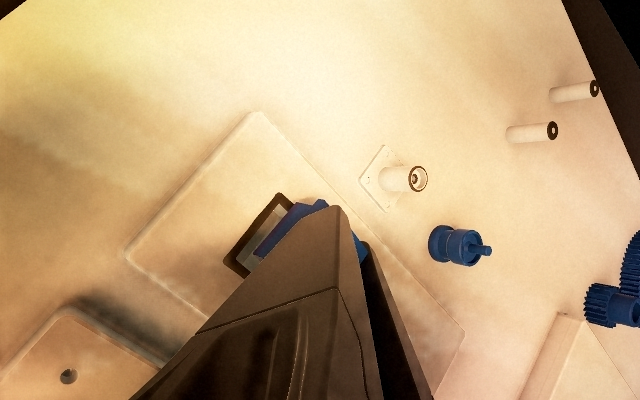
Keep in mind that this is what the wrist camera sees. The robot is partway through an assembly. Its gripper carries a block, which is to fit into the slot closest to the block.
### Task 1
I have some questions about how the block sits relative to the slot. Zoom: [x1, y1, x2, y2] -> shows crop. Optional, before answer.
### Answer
[190, 150, 350, 310]
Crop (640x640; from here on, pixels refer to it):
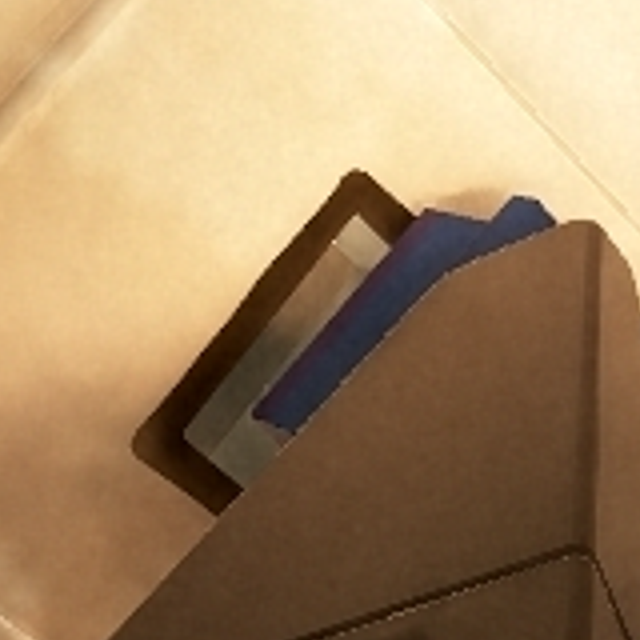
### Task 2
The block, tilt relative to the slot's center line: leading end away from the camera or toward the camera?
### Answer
Toward
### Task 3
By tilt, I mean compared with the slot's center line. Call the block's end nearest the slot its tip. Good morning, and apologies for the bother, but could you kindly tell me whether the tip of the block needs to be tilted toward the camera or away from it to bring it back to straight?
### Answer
Away
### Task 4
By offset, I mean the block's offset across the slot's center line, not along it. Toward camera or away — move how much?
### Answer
2 mm toward the camera.
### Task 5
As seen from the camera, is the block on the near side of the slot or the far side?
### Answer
far
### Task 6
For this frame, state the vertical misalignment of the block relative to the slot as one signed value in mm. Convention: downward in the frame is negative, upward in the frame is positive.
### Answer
+2 mm
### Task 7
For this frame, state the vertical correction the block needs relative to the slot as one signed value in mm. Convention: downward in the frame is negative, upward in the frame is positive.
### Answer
-2 mm
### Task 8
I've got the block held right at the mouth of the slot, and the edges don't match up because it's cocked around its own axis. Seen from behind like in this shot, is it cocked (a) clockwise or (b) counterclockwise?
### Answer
a
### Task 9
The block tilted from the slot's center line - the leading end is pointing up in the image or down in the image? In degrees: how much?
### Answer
2.8° up
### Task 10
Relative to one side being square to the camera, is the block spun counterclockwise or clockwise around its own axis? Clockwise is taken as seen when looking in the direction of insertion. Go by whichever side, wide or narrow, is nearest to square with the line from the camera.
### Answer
Clockwise
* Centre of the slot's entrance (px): (308,353)
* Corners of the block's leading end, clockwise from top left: (426,206), (478,272), (310,477), (249,414)
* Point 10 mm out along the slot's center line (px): (377,371)
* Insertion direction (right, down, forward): [-0.54, -0.04, 0.84]
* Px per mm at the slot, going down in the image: 14.8
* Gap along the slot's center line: 5 mm
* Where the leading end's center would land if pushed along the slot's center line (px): (338,332)
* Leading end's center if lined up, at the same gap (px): (339,361)
